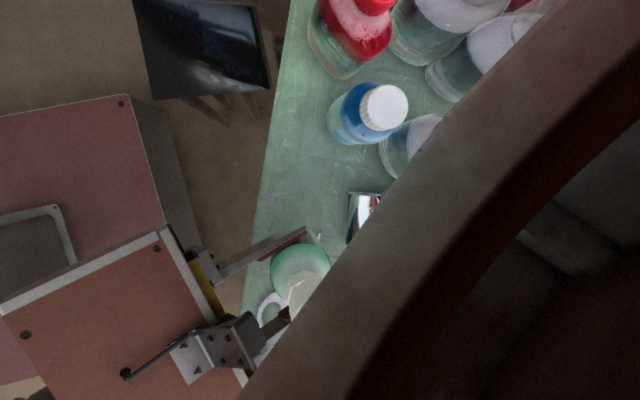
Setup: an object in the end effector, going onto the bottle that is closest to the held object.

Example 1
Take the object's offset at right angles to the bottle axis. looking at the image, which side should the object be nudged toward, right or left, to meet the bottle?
left
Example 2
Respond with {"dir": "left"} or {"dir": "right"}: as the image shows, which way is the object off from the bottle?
{"dir": "right"}
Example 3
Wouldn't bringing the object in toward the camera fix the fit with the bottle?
No
